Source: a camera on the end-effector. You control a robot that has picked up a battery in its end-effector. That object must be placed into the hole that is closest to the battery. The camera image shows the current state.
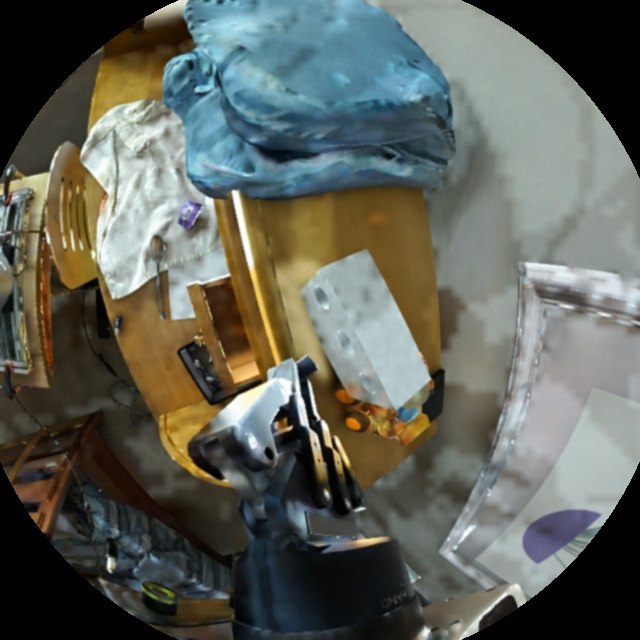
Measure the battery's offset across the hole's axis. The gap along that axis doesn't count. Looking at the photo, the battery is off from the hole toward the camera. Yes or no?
No

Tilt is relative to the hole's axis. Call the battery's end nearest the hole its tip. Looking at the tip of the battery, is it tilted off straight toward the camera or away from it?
Toward

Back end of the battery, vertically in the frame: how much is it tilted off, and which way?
6°, down

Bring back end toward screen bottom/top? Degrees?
Toward screen top, 6°
